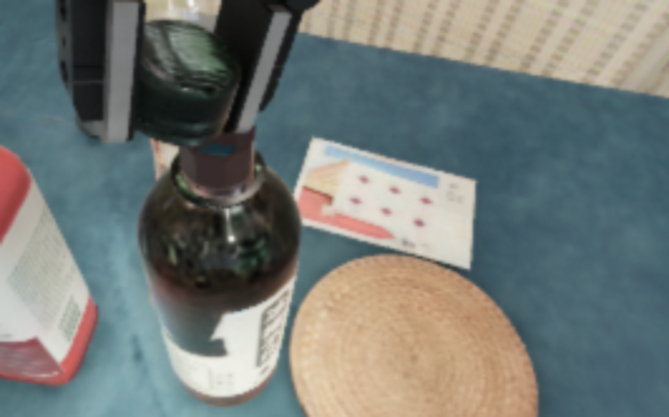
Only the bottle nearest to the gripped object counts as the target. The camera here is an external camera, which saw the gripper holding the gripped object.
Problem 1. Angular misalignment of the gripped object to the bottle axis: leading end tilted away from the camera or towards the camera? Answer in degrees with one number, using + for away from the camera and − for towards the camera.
0
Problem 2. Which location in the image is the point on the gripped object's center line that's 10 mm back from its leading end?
(180, 79)
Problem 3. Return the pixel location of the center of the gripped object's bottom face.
(173, 108)
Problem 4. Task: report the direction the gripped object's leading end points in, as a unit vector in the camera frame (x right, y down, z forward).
[-0.32, 0.56, 0.76]
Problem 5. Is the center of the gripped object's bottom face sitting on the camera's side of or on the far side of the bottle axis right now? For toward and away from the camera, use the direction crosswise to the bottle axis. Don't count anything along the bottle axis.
Camera's side
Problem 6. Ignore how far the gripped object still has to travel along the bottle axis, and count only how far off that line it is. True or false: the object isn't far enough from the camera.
True
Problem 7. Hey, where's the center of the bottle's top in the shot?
(217, 131)
